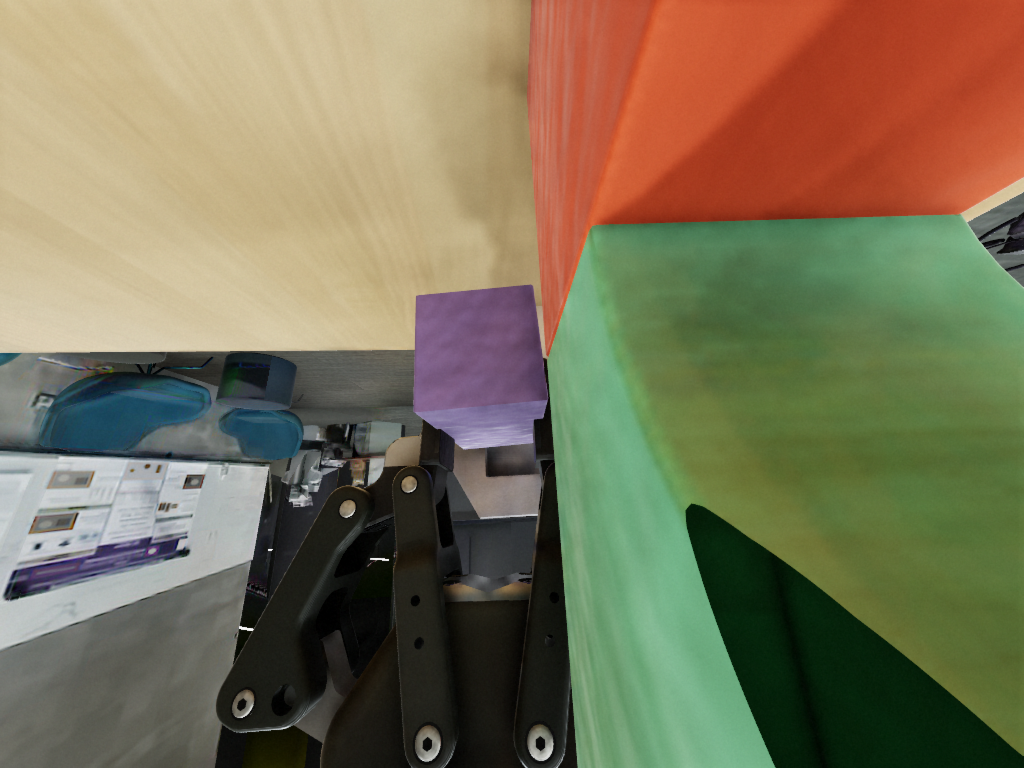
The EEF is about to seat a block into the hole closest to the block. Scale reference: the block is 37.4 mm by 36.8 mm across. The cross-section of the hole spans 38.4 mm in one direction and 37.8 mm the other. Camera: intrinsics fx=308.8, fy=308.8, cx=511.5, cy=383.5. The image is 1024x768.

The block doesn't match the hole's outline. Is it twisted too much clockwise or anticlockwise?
anticlockwise
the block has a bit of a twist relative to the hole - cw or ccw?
ccw
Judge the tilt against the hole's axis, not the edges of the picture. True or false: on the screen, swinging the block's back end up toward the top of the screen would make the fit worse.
True
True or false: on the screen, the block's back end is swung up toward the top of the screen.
True
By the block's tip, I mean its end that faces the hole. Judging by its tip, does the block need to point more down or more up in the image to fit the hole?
up
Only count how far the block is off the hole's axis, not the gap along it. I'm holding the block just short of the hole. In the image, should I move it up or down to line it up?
down
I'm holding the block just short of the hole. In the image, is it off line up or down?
up
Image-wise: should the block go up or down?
Down
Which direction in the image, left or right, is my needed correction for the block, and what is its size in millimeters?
Right, 12 mm
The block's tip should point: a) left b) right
a
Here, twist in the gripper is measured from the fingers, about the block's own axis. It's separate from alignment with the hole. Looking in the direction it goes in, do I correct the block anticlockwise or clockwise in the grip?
clockwise
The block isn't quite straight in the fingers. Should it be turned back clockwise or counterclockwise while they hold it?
It should be turned back clockwise, 3 degrees.
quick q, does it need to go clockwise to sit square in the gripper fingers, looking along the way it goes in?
yes
